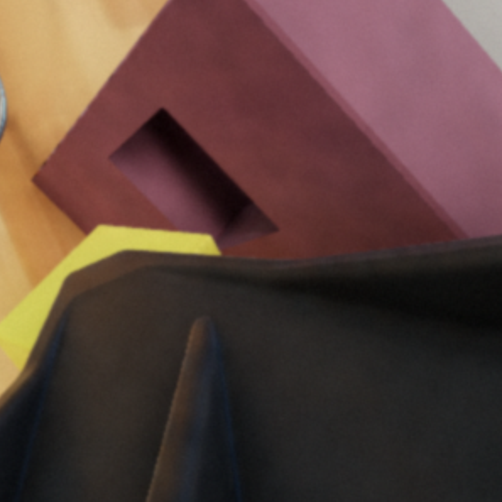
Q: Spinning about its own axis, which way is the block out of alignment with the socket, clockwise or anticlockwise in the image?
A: It's out clockwise.
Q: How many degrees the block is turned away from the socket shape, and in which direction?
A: 24° clockwise
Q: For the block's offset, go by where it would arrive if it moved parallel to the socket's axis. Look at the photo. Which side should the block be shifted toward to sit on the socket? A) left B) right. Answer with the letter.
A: A
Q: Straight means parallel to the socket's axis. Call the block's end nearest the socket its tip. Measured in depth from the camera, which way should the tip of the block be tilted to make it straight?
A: Toward the camera
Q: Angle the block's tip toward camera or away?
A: toward
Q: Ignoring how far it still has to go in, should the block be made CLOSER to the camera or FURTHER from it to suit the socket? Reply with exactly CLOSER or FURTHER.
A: FURTHER
